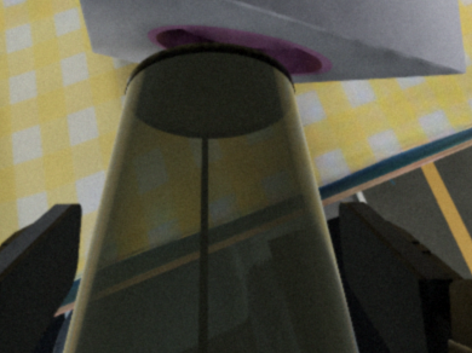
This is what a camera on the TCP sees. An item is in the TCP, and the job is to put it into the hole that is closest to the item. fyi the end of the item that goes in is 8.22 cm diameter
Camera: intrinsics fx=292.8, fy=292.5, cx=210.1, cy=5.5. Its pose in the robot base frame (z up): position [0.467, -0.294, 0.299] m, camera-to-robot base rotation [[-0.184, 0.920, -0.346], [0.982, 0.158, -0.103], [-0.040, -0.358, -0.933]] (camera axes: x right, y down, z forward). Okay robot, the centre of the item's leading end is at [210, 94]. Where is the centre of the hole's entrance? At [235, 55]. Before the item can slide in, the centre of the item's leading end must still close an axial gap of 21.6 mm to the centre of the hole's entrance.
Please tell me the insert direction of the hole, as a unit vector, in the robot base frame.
[-1.00, 0.00, 0.00]
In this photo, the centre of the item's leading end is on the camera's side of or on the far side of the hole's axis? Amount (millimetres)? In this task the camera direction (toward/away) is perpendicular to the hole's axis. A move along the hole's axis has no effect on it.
Hard to tell from this view: probably between 5.0 mm to the camera's side and 8.0 mm to the far side. I'd look again from closer, or from another side.
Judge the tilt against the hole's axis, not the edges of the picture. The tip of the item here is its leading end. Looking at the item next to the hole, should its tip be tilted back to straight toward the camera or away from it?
Its tip should be tilted back toward the camera.
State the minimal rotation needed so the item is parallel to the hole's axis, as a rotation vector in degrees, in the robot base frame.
[0, 26, -11]
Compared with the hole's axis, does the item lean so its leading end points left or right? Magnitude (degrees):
10° left
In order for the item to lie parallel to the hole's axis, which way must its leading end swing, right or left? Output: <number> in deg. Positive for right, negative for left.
+10
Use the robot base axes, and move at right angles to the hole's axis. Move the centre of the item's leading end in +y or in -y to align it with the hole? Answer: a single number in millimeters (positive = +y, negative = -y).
+9.6
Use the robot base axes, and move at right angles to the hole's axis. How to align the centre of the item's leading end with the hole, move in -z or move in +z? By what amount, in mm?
Hard to tell from this view: probably between 8.0 mm -z and 5.0 mm +z. I'd look again from closer, or from another side.
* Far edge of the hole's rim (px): [231, 68]
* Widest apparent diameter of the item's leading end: 166 px
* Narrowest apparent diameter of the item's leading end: 89 px
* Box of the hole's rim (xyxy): [156, 28, 321, 74]
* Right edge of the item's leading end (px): [290, 97]
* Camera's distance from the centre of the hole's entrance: 15.5 cm
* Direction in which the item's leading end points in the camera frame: [0.00, -0.68, 0.73]
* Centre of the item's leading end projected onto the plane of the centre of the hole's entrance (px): [217, 52]
